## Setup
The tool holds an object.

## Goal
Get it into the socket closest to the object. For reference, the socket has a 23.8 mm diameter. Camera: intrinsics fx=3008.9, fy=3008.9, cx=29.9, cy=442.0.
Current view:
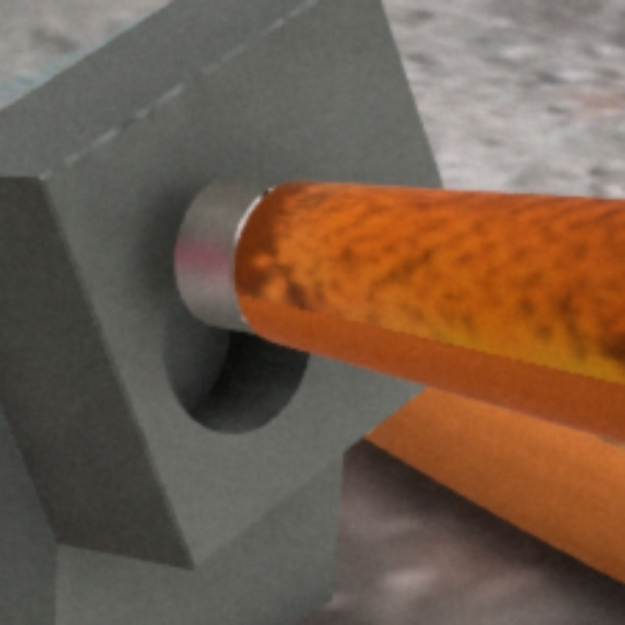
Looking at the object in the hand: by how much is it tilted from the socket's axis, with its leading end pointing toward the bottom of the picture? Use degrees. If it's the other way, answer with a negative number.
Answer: -4.0
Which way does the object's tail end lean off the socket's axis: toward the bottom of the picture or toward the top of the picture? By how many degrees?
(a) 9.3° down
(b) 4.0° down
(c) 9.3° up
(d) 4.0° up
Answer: b
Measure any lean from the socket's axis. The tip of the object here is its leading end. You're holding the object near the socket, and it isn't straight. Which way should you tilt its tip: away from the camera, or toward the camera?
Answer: away
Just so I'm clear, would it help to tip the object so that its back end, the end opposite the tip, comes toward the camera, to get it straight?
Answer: Yes
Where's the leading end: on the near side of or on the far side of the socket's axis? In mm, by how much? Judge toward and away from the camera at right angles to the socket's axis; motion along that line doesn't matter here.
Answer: 9.3 mm to the near side
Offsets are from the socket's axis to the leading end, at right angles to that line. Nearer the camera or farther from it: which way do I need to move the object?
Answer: Farther from it.
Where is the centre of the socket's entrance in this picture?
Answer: (239, 334)
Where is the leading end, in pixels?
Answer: (218, 249)
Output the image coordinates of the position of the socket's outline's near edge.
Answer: (162, 328)
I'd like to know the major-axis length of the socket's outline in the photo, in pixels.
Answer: 201
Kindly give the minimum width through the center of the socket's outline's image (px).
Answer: 149
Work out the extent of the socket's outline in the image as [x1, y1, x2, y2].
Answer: [162, 234, 312, 433]
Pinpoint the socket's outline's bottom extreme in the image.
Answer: (229, 434)
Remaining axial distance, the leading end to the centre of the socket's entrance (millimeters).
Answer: 5.4 mm
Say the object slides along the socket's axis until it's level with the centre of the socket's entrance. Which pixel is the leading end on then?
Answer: (187, 247)
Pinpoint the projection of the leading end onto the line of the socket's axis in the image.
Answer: (269, 337)
